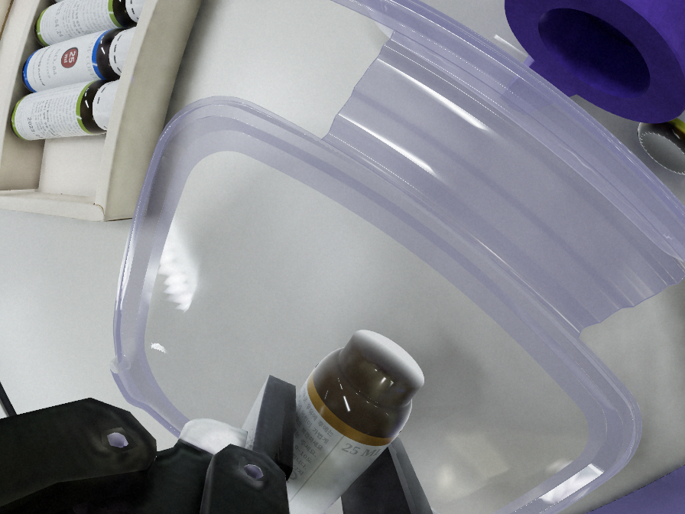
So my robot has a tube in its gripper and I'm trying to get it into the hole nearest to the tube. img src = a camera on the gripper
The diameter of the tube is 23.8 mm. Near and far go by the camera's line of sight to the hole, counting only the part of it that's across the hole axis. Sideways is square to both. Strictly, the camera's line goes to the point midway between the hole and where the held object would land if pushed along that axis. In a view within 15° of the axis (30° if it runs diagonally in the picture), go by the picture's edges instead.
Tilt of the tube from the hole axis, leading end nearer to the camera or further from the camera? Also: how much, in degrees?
5 degrees nearer

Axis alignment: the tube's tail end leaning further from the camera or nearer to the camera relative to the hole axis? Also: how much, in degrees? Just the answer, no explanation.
5 degrees further

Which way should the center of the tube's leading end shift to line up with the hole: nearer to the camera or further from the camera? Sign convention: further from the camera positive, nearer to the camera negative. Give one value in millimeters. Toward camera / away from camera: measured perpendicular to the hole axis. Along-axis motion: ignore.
-3

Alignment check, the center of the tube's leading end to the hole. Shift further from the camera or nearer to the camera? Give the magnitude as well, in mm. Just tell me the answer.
3 mm nearer

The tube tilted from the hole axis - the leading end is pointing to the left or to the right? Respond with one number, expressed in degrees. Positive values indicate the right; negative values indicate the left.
+1
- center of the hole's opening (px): (593, 54)
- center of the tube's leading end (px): (389, 358)
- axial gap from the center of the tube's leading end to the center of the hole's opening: 77 mm
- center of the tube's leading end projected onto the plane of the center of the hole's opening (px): (590, 62)
